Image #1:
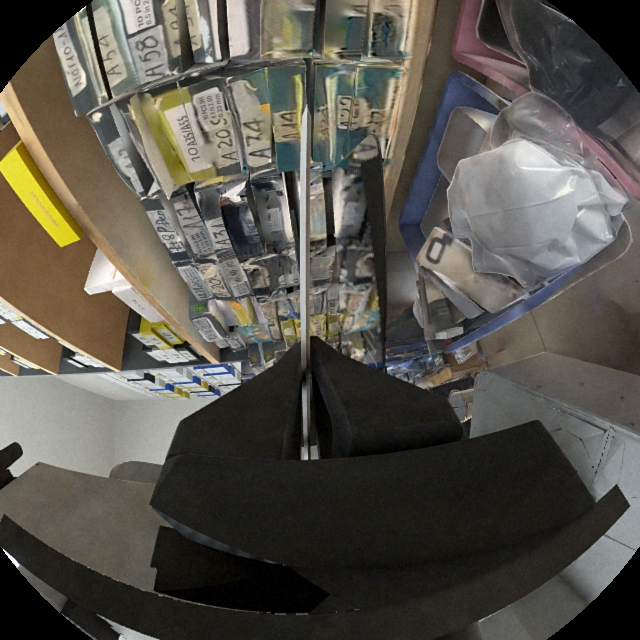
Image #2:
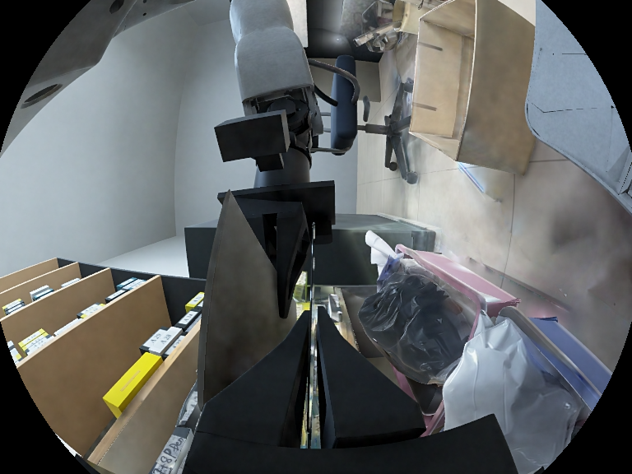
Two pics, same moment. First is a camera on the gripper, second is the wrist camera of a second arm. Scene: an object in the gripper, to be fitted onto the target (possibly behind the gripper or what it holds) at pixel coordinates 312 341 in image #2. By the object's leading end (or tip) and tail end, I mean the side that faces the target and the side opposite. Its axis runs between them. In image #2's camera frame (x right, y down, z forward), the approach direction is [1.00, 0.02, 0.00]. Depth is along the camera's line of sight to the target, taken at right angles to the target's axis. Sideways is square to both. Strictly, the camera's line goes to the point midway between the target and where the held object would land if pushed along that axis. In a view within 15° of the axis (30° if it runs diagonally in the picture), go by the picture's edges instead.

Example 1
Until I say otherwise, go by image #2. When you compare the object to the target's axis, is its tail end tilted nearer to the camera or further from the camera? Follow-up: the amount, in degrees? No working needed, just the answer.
5° further

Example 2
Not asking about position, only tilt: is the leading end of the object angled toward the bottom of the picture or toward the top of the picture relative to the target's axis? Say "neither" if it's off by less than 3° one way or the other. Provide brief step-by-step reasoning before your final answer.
Leading end at (276, 327)
10 mm back along its center line: (263, 327)
If it were straight, that would be at (263, 326)
The difference has a component of 0.9 px toward the bottom of the picture
At about 1.33 px/mm, that's 0.9 / 1.33 = 0.7 mm
Its tail end leans asin(0.7 / 10) = 4° that way, so its leading end points toward the top of the picture
=> Up
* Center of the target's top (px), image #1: (355, 342)
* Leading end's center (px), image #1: (307, 360)
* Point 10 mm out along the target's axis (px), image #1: (336, 344)
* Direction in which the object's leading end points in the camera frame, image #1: [1.00, -0.01, 0.07]
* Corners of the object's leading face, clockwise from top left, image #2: (231, 190), (297, 303), (298, 377), (204, 408)
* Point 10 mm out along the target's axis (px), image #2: (298, 341)
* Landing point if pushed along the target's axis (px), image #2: (312, 328)
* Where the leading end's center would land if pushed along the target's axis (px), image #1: (360, 353)

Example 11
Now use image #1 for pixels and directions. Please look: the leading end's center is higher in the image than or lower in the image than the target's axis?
Lower
